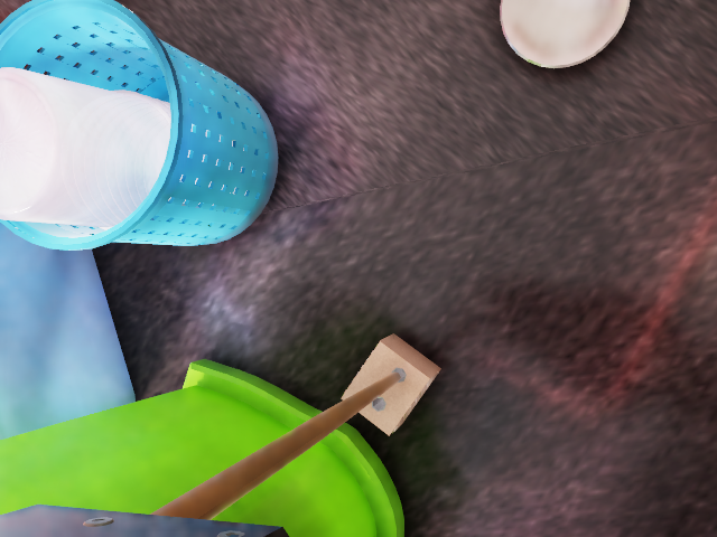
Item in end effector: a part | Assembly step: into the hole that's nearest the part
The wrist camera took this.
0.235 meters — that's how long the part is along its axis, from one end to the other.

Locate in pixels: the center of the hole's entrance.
(398, 375)
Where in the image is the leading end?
(395, 377)
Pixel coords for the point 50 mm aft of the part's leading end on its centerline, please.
(365, 396)
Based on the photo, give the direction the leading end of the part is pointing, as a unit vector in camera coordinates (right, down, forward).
[0.26, 0.00, 0.97]
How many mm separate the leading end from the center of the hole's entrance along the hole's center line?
0.4 mm
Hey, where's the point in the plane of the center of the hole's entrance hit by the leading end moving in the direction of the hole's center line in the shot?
(395, 376)
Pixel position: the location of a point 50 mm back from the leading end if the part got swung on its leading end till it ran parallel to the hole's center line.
(361, 402)
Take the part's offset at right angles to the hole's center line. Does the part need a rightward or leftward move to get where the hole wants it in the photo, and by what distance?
Rightward, 1.3 mm
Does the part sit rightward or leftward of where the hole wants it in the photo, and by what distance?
Leftward, 1.3 mm
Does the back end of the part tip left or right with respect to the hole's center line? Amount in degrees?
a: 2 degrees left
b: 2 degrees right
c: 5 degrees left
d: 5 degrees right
b
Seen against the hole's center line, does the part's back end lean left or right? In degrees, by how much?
Right, 2 degrees
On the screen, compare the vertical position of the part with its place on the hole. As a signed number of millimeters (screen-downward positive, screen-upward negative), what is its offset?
+0.8 mm
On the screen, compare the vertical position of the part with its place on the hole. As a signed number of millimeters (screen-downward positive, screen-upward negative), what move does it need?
-0.8 mm
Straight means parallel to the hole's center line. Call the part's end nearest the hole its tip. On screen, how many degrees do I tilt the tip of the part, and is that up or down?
3°, up
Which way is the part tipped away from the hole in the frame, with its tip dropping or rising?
dropping
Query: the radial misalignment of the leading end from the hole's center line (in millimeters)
1.6 mm
